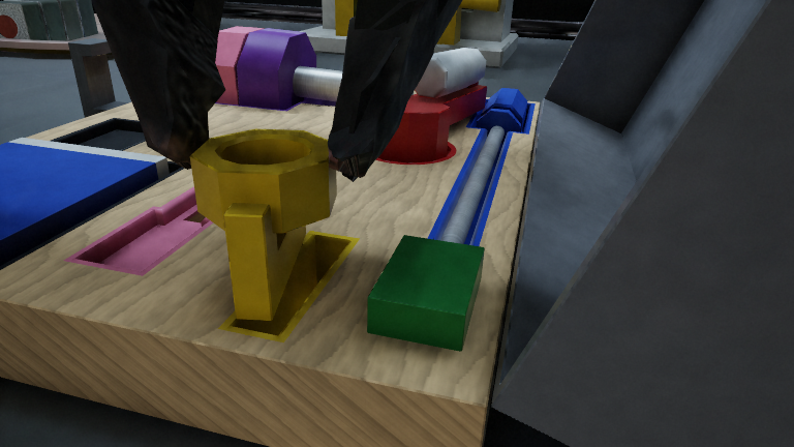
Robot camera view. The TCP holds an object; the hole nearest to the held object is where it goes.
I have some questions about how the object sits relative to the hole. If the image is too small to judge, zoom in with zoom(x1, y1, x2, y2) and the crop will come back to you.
zoom(100, 100, 410, 410)
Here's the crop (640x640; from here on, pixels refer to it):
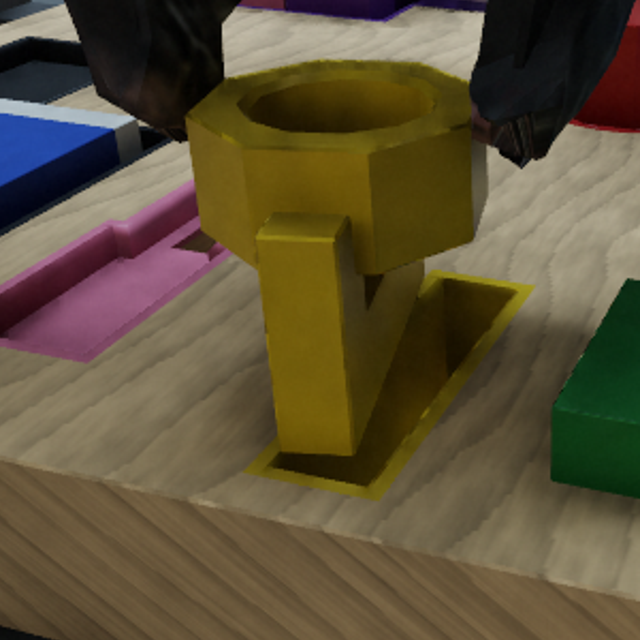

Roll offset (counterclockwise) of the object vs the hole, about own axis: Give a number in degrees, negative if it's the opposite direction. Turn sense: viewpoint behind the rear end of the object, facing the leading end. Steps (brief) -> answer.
Across its leading end, its midline runs from [329, 352] to [395, 355]
Matched to the hole, that would run from [332, 348] to [392, 359]
So it's rolled about 14° counterclockwise
=> +14

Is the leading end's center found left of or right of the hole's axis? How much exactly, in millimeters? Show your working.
Leading end at [362, 353], hole at [410, 366]
Gap along the axis ≈ 0.7 mm
Pushed straight in, it lands at [362, 359]
Its miss has a component of 47.1 px left
Scale that way ≈ 9.68 px/mm
Offset = 47.1 / 9.68 = 4.9 mm
=> left, 4.9 mm

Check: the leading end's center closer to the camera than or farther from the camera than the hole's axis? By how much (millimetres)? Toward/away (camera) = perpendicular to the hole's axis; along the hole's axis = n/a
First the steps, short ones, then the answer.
Leading end at [362, 353], hole at [410, 366]
Gap along the axis ≈ 0.7 mm
Pushed straight in, it lands at [362, 359]
Its miss has a component of 10.6 px farther from the camera
Scale that way ≈ 4.96 px/mm
Offset = 10.6 / 4.96 = 2.1 mm
=> farther, 2.1 mm

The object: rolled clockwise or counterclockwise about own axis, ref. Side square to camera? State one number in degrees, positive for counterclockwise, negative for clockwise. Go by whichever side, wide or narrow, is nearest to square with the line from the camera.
-15

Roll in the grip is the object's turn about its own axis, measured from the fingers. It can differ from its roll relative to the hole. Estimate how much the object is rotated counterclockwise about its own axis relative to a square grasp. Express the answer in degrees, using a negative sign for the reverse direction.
+8

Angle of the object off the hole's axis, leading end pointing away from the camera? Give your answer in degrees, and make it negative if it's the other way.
0

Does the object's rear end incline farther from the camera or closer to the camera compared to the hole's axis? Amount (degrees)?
0°
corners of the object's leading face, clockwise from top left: [367, 274], [425, 276], [355, 457], [279, 454]
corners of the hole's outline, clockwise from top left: [441, 278], [516, 290], [368, 484], [272, 463]
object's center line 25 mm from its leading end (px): [343, 129]
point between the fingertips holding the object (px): [335, 154]
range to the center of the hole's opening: 12.2 cm
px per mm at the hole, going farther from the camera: 5.0
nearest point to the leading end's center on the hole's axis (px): [409, 360]
